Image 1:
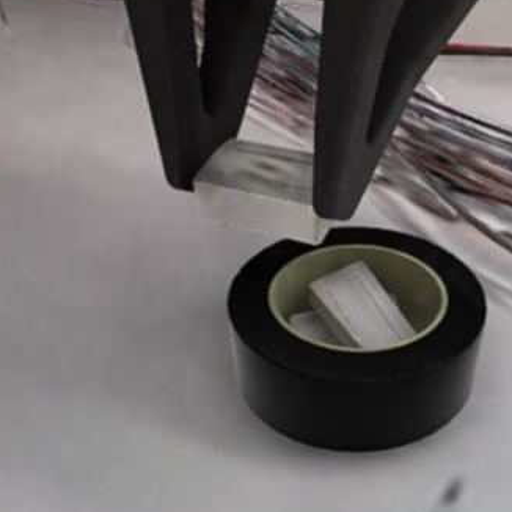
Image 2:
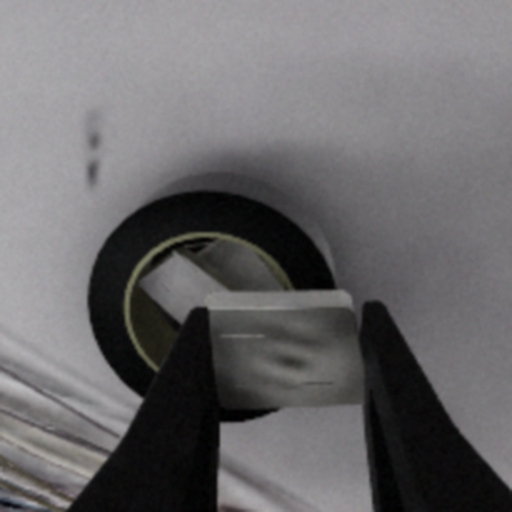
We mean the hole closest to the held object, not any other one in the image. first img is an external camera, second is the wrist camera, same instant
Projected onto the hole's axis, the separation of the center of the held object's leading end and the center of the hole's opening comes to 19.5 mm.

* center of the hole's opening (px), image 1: [359, 292]

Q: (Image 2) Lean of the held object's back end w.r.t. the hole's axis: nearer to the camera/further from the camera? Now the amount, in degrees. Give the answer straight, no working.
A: nearer, 1°

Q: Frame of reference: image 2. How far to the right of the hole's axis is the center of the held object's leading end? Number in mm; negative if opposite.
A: +16.4

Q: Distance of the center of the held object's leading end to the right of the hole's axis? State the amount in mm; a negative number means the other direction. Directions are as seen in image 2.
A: +16.4
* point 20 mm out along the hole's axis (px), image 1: [361, 213]
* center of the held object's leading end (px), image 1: [272, 207]

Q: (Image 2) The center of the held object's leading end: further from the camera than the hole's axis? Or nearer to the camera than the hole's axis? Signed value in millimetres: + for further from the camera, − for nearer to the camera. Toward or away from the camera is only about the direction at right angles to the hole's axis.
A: -7.8

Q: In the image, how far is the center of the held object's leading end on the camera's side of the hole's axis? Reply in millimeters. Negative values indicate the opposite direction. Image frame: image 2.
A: +7.8
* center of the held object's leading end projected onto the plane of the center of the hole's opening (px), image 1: [277, 285]
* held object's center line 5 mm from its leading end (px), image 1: [270, 185]
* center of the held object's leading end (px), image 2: [288, 338]

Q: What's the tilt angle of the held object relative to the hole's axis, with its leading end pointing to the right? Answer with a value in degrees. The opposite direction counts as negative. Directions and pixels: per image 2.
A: -1
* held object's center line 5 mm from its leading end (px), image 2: [288, 350]
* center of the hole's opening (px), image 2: [210, 317]
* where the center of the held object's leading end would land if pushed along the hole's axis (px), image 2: [289, 298]
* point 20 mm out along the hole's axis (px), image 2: [197, 360]
